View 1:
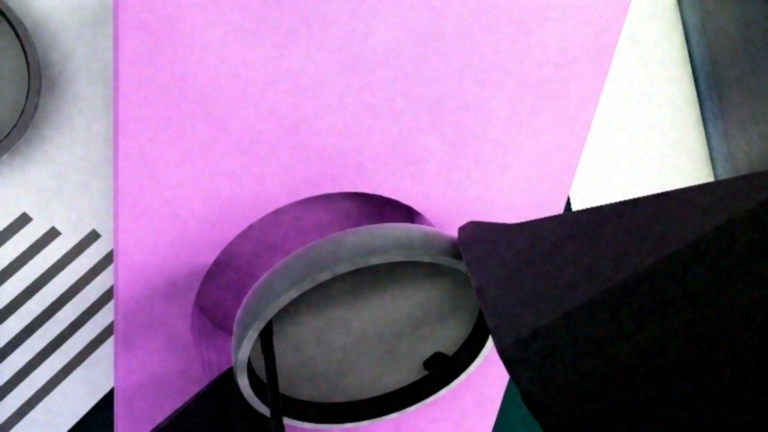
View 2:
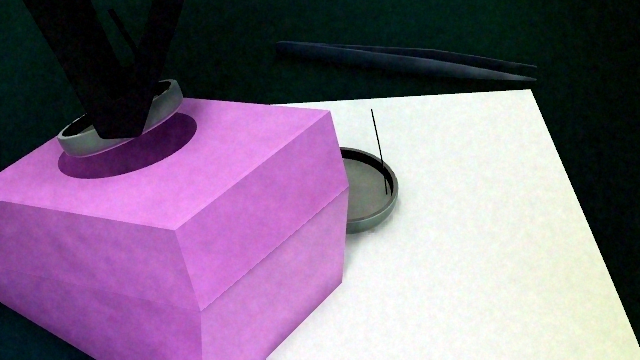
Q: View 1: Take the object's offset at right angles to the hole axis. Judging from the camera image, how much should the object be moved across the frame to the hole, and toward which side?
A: 5.4 mm toward the left
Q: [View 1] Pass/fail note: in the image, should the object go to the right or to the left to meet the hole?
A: To the left
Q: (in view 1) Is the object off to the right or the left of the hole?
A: It's off to the right.
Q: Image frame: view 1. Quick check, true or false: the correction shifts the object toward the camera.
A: False
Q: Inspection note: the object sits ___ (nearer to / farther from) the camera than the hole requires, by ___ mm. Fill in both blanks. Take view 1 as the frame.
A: Nearer to, 3.9 mm
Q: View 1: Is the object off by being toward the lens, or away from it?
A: Toward the lens, 3.9 mm.
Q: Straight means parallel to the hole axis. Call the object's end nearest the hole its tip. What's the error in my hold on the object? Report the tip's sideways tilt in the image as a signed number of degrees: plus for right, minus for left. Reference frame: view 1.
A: 7°
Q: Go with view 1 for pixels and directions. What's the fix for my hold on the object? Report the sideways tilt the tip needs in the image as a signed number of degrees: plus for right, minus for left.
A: -7°
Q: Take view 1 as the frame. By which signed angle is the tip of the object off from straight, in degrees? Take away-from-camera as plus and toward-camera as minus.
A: -12°
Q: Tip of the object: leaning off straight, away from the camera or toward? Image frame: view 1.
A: Toward
